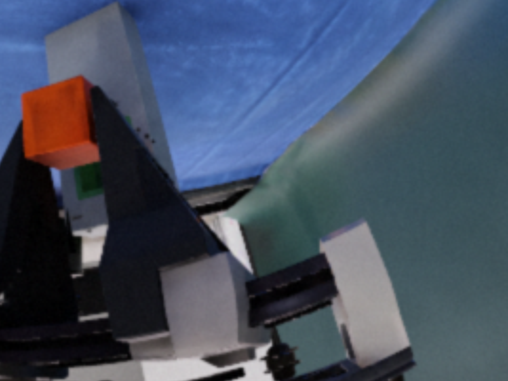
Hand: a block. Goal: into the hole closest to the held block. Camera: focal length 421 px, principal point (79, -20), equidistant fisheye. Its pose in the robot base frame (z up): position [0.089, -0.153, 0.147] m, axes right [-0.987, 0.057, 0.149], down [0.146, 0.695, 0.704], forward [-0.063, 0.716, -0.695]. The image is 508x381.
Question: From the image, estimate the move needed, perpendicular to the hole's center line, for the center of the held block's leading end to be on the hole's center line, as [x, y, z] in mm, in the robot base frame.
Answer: [5.4, 2.8, 1.7]
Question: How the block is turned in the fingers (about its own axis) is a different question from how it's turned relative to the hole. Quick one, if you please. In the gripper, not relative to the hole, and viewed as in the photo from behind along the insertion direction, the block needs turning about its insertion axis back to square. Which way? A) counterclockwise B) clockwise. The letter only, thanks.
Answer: A
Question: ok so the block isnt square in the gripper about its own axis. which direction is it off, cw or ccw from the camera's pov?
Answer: cw
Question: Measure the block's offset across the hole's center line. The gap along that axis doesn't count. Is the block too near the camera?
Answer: Yes
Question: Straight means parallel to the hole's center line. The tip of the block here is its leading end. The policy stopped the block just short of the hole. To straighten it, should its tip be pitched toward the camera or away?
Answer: Its tip should be pitched toward the camera.
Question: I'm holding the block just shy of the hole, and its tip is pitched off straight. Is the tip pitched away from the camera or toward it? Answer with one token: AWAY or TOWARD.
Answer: AWAY
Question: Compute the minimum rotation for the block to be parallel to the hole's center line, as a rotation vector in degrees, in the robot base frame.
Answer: [3, 1, 4]
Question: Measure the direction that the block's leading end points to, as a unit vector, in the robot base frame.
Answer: [-0.40, 0.92, -0.05]
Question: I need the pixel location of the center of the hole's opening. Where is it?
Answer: (104, 158)
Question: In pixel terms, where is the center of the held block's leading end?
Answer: (83, 134)
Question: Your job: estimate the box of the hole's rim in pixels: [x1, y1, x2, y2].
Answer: [75, 122, 136, 192]
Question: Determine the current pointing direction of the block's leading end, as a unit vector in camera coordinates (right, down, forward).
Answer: [0.44, 0.54, 0.72]
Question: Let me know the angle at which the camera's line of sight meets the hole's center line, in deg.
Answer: 31.2
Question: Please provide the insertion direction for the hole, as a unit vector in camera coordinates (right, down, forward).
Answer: [0.51, 0.55, 0.66]
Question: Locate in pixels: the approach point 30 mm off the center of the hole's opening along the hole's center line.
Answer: (67, 141)
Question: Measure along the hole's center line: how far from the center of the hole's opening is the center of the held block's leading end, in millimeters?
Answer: 27.5 mm
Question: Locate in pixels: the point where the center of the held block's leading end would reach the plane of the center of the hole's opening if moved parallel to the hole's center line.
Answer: (115, 150)
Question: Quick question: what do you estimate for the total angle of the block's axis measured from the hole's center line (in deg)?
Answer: 5.4
